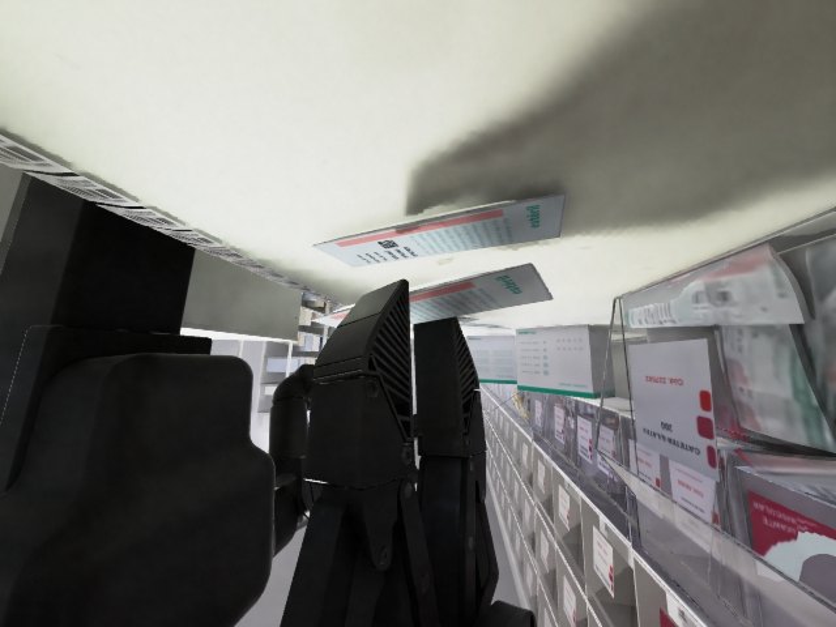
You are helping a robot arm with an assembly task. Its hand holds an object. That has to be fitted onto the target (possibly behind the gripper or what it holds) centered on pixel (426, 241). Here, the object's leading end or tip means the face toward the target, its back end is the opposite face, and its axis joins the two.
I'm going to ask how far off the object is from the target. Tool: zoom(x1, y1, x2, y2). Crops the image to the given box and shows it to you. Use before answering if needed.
zoom(180, 0, 700, 520)
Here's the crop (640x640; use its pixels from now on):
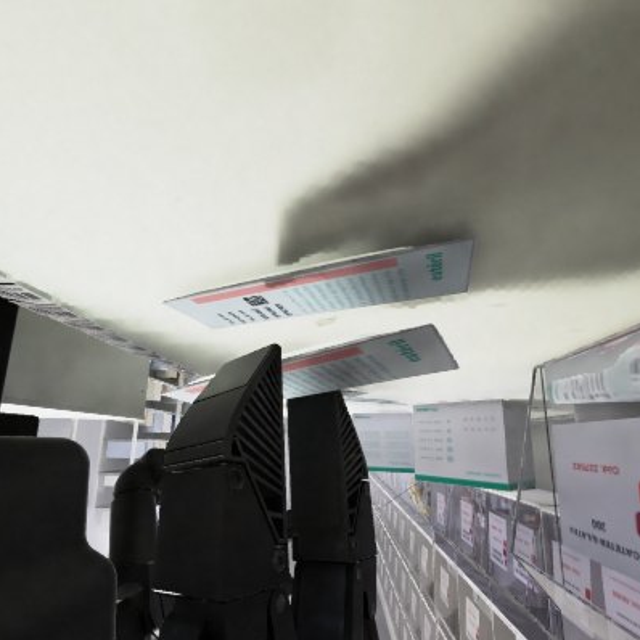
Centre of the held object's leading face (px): (286, 365)
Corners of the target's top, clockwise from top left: (159, 302), (478, 236), (468, 292), (213, 329)
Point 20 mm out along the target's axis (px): (302, 343)
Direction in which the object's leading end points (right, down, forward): [0.03, -0.95, 0.32]
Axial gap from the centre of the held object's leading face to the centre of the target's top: 28.4 mm
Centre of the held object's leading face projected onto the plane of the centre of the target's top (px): (289, 302)

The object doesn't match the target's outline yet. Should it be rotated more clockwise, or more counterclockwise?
It should be rotated more clockwise.

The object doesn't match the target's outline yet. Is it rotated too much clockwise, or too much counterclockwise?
It's rotated too much counterclockwise.

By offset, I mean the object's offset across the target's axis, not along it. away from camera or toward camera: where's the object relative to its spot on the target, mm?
away from camera, 5.0 mm

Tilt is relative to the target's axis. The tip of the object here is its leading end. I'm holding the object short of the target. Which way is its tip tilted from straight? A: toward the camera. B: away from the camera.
B

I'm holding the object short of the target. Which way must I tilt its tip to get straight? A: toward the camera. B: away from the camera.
A
